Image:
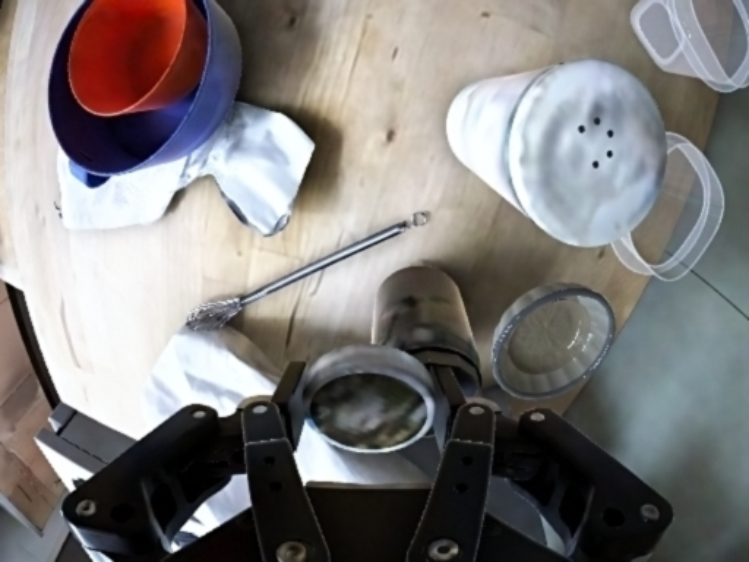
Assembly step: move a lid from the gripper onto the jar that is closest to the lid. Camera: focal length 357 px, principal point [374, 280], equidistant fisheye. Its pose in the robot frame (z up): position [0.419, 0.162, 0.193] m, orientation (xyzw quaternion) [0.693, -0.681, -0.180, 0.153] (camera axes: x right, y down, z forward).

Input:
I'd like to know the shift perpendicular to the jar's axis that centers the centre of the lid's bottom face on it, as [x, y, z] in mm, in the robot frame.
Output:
[-9.1, -26.1, 0.0]
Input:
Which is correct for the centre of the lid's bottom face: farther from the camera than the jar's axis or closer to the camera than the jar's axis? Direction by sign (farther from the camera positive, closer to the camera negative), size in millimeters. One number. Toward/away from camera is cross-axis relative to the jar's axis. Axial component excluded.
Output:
-10.7
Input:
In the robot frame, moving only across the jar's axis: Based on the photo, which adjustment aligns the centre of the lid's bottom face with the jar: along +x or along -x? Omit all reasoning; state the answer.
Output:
-x
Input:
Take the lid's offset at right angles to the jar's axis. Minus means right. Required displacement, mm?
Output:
-25.5 mm
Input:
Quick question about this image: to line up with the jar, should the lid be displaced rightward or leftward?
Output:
It should be displaced rightward.
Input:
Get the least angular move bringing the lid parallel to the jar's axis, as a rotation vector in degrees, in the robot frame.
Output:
[-1, 0, 0]
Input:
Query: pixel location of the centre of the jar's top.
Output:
[428, 404]
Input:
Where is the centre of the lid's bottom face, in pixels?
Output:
[369, 394]
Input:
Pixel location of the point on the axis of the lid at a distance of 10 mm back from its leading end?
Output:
[368, 412]
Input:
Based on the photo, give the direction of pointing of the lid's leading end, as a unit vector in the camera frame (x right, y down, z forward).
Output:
[0.02, -0.47, 0.88]
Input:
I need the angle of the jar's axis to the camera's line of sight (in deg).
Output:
47.3 deg
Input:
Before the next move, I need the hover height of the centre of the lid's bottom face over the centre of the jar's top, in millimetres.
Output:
3.4 mm
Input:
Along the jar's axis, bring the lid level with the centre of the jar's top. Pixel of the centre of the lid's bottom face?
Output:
[369, 388]
